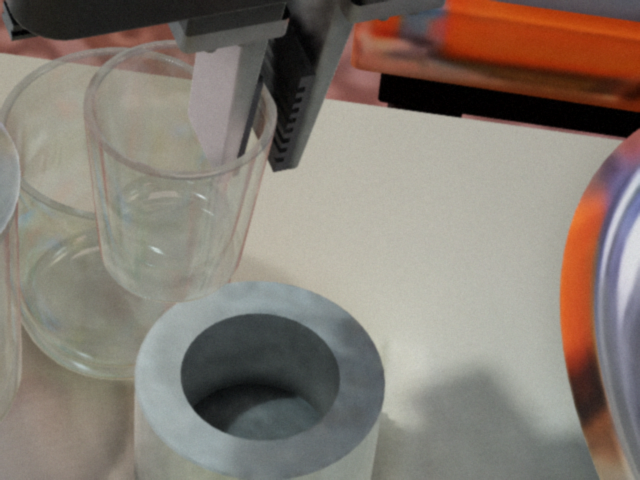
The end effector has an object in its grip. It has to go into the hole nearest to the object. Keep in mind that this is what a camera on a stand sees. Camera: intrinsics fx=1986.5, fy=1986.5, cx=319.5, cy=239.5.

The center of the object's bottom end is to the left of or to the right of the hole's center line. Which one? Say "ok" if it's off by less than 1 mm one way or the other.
Left

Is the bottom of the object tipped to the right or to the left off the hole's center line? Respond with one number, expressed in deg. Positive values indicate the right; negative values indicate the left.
-2

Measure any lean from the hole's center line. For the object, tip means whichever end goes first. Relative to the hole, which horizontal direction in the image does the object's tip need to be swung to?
Right

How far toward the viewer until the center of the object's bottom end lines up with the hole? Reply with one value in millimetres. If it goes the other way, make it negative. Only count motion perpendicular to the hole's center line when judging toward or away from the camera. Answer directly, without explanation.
10.6

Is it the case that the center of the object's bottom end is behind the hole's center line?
Yes

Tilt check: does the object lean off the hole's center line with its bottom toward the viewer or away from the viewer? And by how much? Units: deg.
1 deg away

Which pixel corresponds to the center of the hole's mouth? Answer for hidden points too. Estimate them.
(260, 375)

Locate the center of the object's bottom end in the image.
(170, 250)

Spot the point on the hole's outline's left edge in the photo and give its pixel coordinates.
(180, 371)

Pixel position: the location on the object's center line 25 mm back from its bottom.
(174, 188)

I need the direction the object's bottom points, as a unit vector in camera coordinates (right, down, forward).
[-0.10, 0.65, 0.75]

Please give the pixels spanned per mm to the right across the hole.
3.5

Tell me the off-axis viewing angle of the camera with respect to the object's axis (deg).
40

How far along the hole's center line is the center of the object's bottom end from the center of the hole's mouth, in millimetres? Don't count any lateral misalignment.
39.2 mm

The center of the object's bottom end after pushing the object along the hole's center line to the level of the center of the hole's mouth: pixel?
(168, 340)
